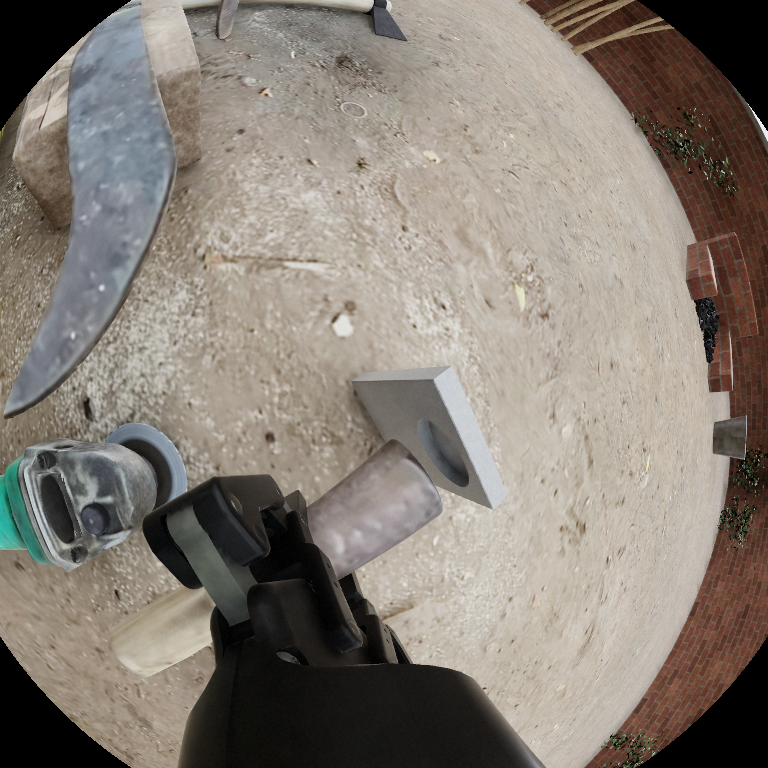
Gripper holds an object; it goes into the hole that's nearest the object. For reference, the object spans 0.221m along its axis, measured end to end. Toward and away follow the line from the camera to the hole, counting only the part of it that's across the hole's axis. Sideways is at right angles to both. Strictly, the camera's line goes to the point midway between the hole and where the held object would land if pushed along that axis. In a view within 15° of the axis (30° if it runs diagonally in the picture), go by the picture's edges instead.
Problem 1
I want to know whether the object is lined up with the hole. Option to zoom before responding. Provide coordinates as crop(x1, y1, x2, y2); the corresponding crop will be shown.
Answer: crop(90, 300, 510, 720)
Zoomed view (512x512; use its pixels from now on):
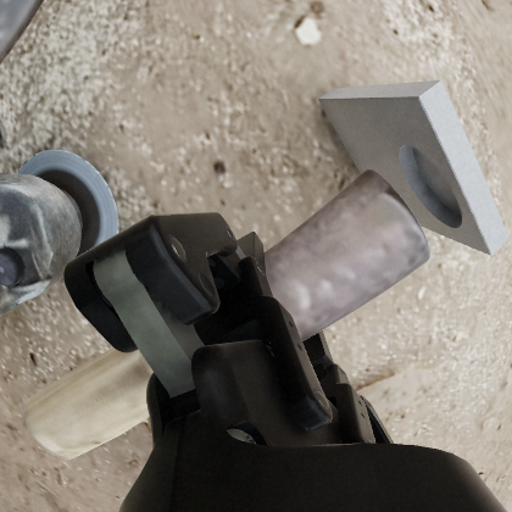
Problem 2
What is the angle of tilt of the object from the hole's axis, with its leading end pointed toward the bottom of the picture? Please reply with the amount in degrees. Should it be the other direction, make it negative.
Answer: +2
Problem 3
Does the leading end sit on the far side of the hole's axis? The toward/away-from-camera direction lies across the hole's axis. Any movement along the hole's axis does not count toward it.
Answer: no
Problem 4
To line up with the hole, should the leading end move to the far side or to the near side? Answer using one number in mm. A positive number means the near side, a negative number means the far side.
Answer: -14.4
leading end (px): (397, 215)
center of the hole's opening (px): (429, 188)
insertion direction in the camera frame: [0.76, -0.52, 0.39]
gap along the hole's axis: 28.2 mm
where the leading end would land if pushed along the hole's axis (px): (438, 180)
